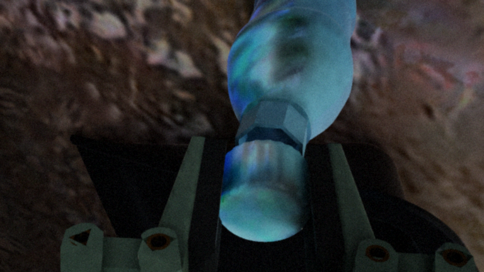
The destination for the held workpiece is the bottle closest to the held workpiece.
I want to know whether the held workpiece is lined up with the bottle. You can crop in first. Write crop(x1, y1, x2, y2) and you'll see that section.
crop(220, 70, 380, 230)
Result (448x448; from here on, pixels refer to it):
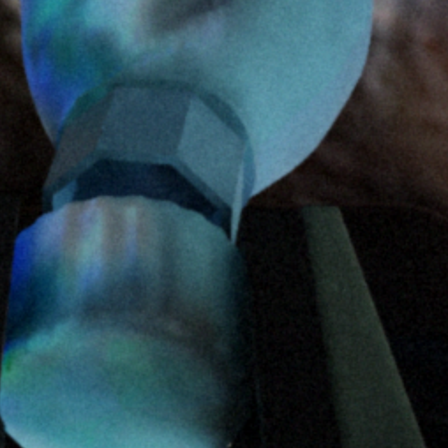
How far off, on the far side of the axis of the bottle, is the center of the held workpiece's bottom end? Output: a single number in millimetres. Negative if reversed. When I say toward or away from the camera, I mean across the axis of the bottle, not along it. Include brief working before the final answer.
Leading end at (123,285), bottle at (135,232)
Gap along the axis ≈ 9.0 mm
Pushed straight on, it lands at (134,243)
Its miss has a component of 10.8 px to the far side
Scale that way ≈ 6.15 px/mm
Offset = 10.8 / 6.15 = 1.8 mm
So: +1.8
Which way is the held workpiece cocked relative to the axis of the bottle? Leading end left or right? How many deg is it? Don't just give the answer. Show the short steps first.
Leading end at (123,285)
10 mm back along its center line: (122,345)
If it were straight, that would be at (110,334)
The difference has a component of 14.6 px right
At about 8.29 px/mm, that's 14.6 / 8.29 = 1.8 mm
Its rear end leans asin(1.8 / 10) = 10° that way, so its leading end points left
So: Left, 10 degrees
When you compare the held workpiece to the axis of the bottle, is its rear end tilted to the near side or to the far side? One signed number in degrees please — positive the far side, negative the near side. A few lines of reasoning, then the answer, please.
Leading end at (123,285)
10 mm back along its center line: (122,345)
If it were straight, that would be at (110,334)
The difference has a component of 8.0 px to the far side
At about 6.32 px/mm, that's 8.0 / 6.32 = 1.3 mm
Its rear end leans asin(1.3 / 10) = 7° that way, so its leading end points to the near side
So: +7
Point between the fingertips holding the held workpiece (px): (124,275)
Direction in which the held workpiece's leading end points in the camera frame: [0.04, -0.68, 0.73]
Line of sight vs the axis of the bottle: 36 degrees
